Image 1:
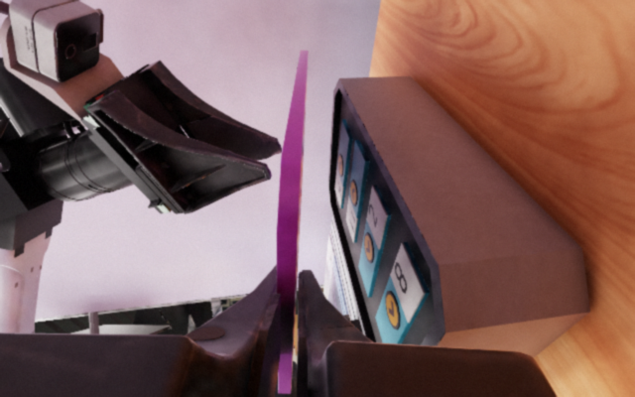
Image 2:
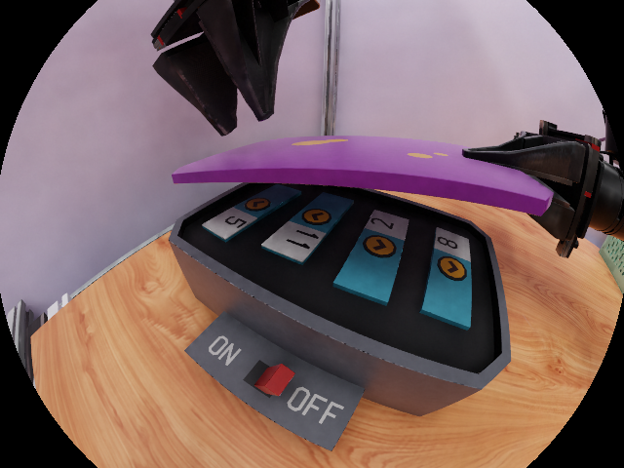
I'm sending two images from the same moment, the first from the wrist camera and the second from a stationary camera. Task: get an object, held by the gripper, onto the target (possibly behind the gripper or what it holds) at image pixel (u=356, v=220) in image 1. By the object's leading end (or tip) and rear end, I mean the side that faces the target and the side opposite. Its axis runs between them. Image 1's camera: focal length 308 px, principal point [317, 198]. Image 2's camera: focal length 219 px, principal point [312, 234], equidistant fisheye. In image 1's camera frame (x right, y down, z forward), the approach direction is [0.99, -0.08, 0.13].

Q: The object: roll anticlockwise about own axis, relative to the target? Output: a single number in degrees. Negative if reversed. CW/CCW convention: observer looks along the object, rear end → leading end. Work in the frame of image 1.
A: +6.5

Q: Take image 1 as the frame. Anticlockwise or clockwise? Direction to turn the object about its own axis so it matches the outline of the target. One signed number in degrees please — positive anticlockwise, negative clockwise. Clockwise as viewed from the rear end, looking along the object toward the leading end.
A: -6.5

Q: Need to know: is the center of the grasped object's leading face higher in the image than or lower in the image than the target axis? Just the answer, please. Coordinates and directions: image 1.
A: Higher

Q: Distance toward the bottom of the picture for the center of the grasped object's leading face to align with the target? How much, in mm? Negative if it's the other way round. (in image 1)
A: +25.5

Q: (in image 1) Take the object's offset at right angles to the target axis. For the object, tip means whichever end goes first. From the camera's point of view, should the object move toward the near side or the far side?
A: Toward the far side.

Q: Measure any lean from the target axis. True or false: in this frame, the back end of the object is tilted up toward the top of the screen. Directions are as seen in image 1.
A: True

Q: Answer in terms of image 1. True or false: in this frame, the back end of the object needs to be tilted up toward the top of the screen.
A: False

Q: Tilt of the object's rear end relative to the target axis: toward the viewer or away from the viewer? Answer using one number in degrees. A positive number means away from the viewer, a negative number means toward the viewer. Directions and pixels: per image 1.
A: +4.2

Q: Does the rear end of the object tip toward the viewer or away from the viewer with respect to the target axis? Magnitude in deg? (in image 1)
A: 4.2° away
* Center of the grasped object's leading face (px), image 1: [301, 186]
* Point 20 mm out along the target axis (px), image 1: [327, 223]
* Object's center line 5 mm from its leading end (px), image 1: [293, 186]
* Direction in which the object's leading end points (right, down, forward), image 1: [1.00, 0.05, 0.05]
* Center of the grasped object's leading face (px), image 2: [350, 153]
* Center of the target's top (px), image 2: [345, 227]
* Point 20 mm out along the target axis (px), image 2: [349, 196]
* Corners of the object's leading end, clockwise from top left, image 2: [161, 184], [271, 144], [478, 155], [569, 224]
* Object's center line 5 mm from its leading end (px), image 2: [350, 145]
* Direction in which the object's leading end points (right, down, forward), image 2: [0.07, 0.86, 0.50]
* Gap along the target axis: 36.2 mm
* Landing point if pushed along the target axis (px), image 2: [344, 205]
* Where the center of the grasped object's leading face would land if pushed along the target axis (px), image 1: [356, 182]
